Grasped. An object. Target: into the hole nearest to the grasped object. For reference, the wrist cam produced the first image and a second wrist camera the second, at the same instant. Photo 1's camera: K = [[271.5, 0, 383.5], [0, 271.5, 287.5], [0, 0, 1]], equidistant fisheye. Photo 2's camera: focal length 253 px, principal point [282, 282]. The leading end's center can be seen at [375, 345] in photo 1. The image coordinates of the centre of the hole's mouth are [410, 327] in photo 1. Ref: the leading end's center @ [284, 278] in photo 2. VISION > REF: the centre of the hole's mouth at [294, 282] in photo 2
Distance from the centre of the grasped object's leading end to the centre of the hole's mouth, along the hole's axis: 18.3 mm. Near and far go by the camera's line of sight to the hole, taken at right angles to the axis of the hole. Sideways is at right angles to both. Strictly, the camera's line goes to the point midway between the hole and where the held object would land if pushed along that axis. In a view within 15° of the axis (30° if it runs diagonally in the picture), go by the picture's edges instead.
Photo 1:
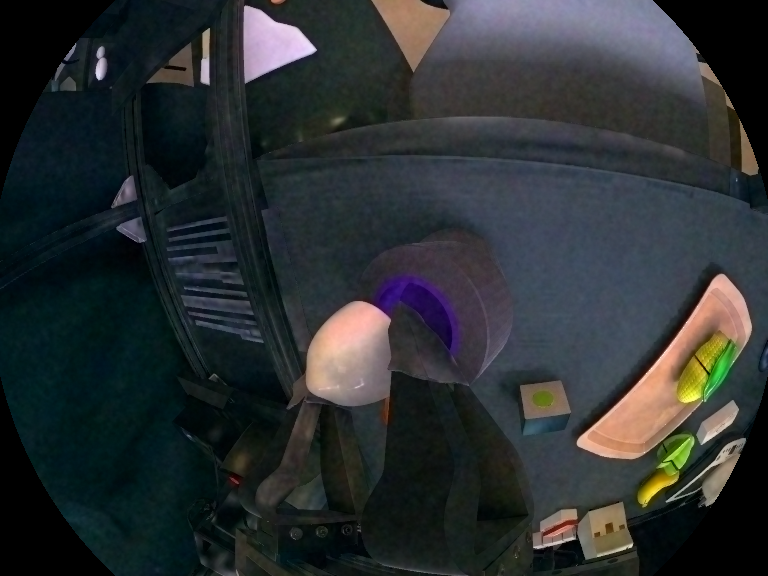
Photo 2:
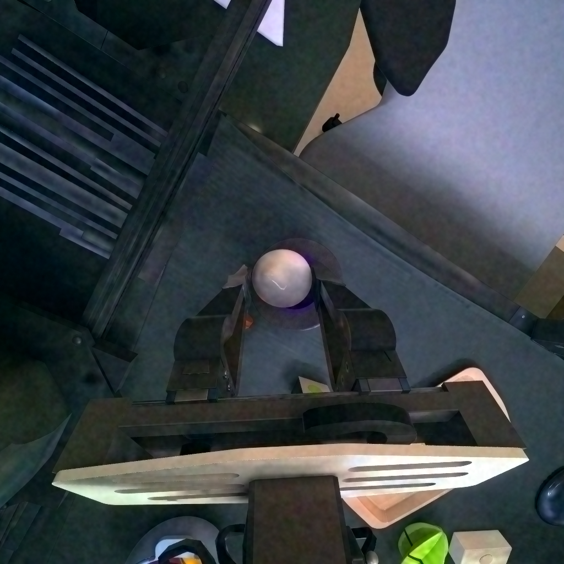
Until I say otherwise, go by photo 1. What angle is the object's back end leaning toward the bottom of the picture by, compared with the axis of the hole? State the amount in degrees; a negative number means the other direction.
6
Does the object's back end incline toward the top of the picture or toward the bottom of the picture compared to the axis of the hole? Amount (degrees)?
down, 6°
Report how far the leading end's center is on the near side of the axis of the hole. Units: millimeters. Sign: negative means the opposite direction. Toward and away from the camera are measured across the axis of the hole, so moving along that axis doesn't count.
-4.6
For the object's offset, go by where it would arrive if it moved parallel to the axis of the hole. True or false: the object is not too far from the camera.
False
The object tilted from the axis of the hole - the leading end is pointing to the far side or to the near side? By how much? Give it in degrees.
near side, 8°
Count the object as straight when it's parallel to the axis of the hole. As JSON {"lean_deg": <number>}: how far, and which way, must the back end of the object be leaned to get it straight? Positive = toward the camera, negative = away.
{"lean_deg": 8}
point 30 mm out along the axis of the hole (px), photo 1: [360, 352]
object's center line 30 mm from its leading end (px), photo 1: [312, 385]
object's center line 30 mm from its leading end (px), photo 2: [268, 274]
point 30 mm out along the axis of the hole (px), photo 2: [288, 274]
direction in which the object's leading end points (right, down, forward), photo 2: [0.31, 0.06, 0.95]
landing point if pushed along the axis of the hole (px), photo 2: [288, 283]
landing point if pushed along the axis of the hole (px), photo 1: [403, 331]
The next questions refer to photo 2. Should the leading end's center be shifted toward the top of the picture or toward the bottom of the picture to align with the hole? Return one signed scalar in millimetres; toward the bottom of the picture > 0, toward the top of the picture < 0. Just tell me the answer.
-0.5
